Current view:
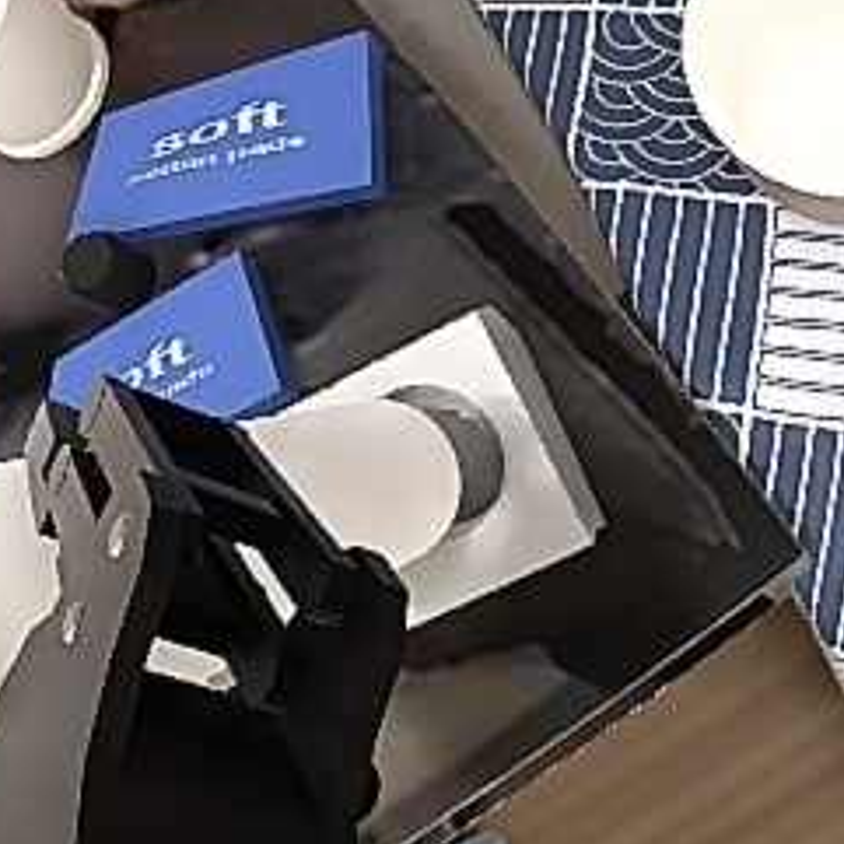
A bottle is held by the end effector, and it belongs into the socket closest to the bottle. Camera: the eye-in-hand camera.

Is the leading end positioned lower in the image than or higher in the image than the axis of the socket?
lower
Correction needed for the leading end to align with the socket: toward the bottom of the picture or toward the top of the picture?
up
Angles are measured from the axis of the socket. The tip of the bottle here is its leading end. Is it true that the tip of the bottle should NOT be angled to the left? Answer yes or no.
no
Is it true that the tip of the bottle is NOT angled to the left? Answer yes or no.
yes
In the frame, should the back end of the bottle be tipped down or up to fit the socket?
down
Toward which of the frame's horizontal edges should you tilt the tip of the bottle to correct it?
Toward the top edge
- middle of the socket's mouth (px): (424, 465)
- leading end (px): (380, 482)
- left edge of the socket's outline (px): (345, 461)
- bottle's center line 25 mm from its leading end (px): (347, 494)
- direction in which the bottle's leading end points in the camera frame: [0.37, -0.10, 0.92]
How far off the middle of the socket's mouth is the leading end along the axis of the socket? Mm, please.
Can't tell exactly from nearly end-on: about 12 to 48 mm. A look from the side would settle it.
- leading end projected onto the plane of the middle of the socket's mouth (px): (395, 469)
